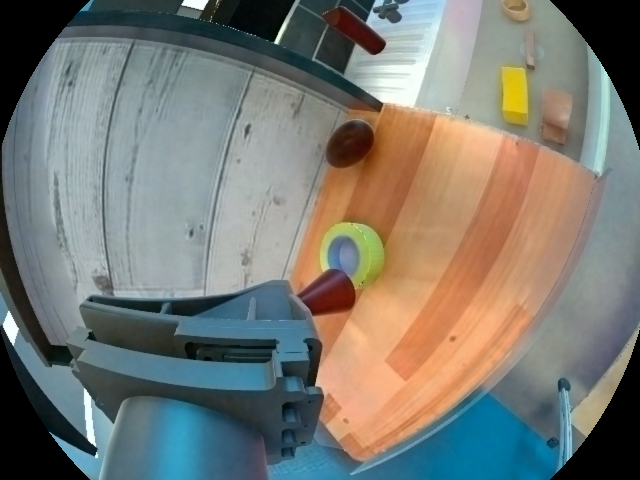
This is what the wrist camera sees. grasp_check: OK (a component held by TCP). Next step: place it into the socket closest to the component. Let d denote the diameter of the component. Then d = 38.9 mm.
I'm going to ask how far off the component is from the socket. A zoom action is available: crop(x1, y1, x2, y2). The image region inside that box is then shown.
crop(270, 190, 440, 360)
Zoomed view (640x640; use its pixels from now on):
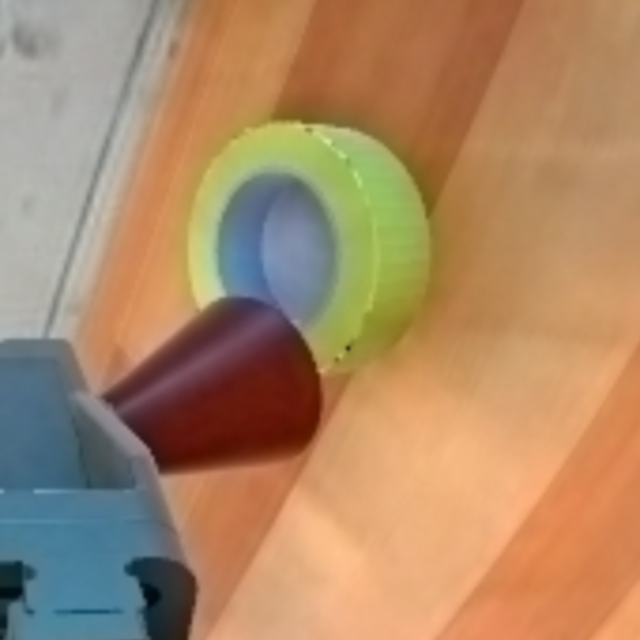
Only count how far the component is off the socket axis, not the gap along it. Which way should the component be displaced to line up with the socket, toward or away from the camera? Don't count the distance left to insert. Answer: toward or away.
away
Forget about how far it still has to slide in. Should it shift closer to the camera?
No
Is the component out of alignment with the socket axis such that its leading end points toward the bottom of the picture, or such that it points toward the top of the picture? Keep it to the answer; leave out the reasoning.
Up
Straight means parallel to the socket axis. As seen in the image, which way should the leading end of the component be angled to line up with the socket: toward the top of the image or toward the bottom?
bottom
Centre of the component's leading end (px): (252, 380)
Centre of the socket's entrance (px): (271, 253)
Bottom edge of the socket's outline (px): (281, 334)
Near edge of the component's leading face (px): (323, 376)
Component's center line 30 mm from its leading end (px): (152, 423)
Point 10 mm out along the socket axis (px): (242, 254)
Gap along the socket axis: 22.4 mm
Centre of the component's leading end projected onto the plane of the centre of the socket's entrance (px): (319, 367)
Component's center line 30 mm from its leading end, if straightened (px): (143, 400)
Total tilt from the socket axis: 9°
